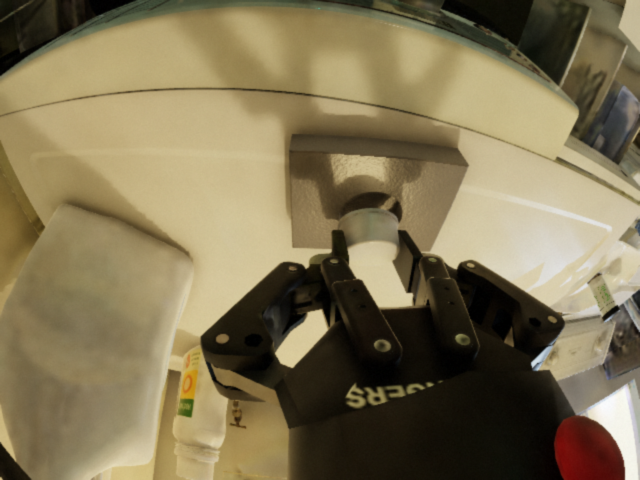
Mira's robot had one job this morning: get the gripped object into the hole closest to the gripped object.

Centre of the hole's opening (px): [371, 216]
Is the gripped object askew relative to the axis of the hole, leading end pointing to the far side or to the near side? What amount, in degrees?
13 degrees to the near side
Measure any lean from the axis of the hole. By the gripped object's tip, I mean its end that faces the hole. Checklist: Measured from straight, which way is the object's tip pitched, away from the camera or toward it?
The tip is pitched 13° toward the camera.
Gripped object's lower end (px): [367, 225]
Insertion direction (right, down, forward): [0.01, -0.75, 0.66]
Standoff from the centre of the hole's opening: 6.7 mm
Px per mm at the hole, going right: 1.6
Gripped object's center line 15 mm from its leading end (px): [369, 247]
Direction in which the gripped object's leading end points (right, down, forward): [0.00, -0.88, 0.48]
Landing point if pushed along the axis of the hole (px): [366, 217]
